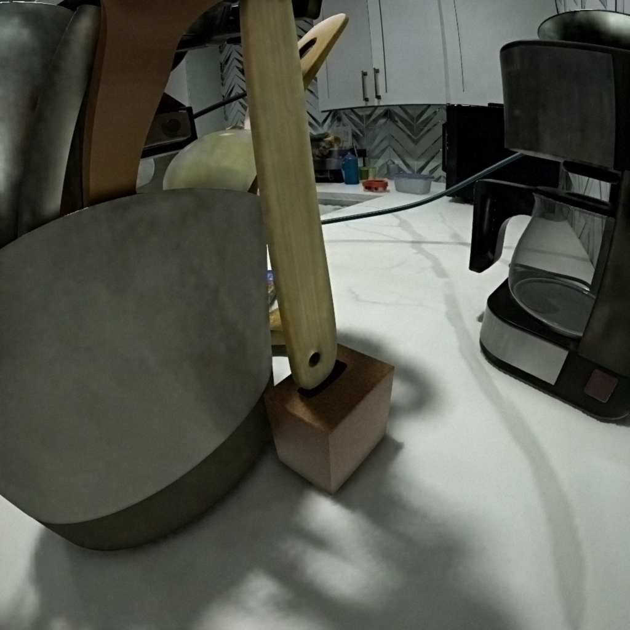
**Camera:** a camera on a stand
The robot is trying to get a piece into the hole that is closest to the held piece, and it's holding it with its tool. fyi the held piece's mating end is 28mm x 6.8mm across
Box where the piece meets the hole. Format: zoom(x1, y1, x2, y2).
zoom(190, 180, 470, 460)
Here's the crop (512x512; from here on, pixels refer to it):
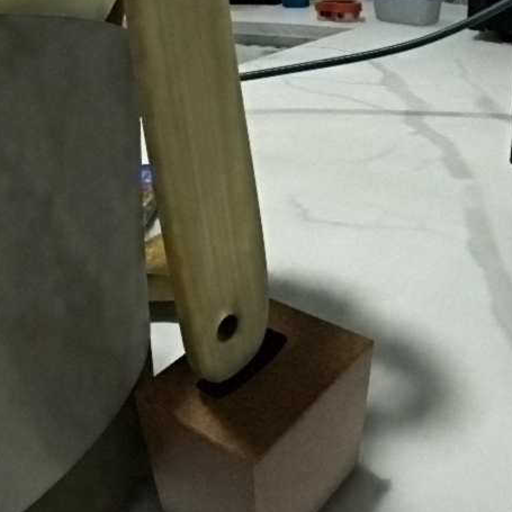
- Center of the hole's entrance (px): (246, 362)
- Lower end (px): (234, 366)
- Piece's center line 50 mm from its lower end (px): (214, 206)
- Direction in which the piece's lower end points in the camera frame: [0.09, 0.83, 0.54]
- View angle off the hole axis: 49°
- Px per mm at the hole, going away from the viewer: 2.4
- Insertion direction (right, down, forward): [0.06, 0.87, 0.50]
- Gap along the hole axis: 0 mm
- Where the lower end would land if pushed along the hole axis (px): (234, 366)
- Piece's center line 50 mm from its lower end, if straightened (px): (222, 200)

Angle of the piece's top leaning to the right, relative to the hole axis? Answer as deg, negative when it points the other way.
-2

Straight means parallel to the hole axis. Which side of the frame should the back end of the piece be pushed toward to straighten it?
Right

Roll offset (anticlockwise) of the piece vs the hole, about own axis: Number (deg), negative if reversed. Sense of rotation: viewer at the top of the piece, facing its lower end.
-3

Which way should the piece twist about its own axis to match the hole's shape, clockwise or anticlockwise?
Anticlockwise

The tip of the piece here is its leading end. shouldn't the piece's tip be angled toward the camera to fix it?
yes

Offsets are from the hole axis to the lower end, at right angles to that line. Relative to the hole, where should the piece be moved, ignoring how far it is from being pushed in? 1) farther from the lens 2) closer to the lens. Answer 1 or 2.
1

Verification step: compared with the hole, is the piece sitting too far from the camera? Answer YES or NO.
NO
